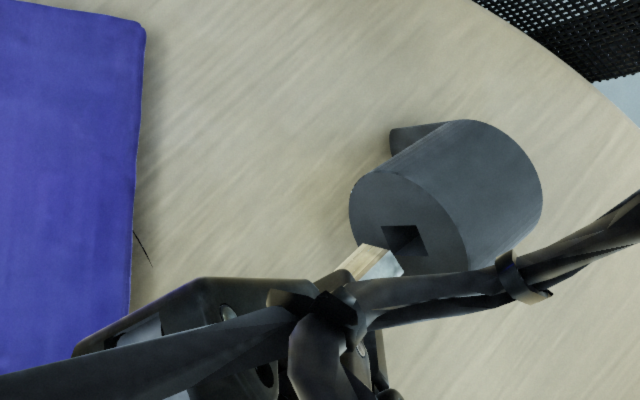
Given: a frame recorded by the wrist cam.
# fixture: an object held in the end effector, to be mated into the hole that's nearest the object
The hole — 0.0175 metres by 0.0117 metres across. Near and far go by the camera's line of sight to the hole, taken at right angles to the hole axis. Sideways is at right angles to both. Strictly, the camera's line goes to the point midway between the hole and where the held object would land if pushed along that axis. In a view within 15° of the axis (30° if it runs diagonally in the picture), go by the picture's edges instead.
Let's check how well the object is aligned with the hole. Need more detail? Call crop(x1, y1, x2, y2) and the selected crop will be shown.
crop(330, 200, 440, 310)
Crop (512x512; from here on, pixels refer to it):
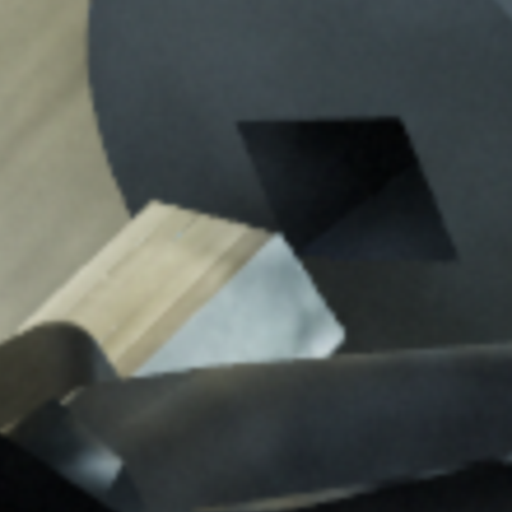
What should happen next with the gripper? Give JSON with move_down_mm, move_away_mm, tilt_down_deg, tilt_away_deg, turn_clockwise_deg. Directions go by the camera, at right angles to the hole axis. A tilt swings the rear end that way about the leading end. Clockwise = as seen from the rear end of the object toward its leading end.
{"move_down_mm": -0.1, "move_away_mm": -3.4, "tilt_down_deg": -7, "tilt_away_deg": -13, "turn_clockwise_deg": -3}
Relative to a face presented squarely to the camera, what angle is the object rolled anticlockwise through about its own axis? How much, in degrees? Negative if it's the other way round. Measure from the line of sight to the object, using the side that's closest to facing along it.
-32
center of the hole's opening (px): (345, 190)
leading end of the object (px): (250, 264)
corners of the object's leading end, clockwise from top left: (155, 198), (286, 229), (349, 333), (217, 296)
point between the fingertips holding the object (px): (31, 491)
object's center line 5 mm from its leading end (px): (204, 309)
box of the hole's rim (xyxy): [234, 117, 461, 263]
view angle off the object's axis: 68°
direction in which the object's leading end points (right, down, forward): [0.70, -0.62, 0.36]
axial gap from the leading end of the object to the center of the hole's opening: 0.83 cm
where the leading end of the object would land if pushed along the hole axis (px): (323, 208)
